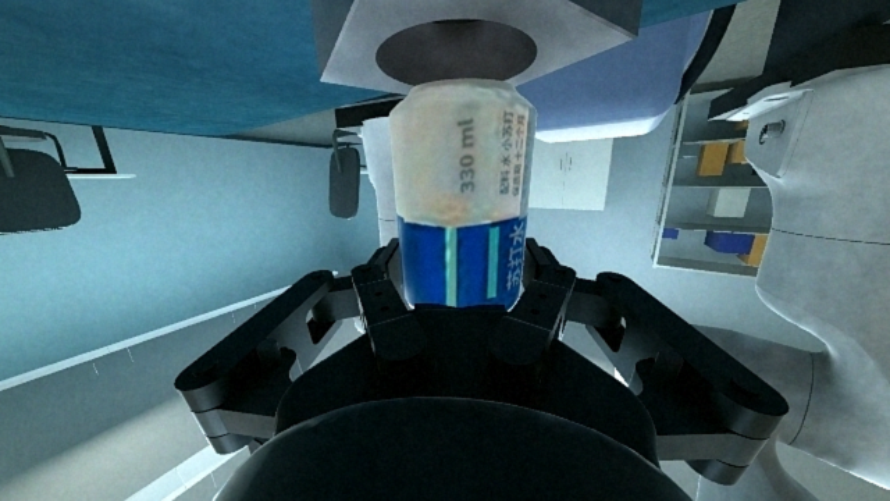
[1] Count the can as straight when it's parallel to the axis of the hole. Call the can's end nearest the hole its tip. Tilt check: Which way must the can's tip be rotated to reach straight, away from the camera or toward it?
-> The tip must be rotated 6° away from the camera.
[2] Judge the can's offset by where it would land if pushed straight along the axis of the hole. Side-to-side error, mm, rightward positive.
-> 2.8 mm
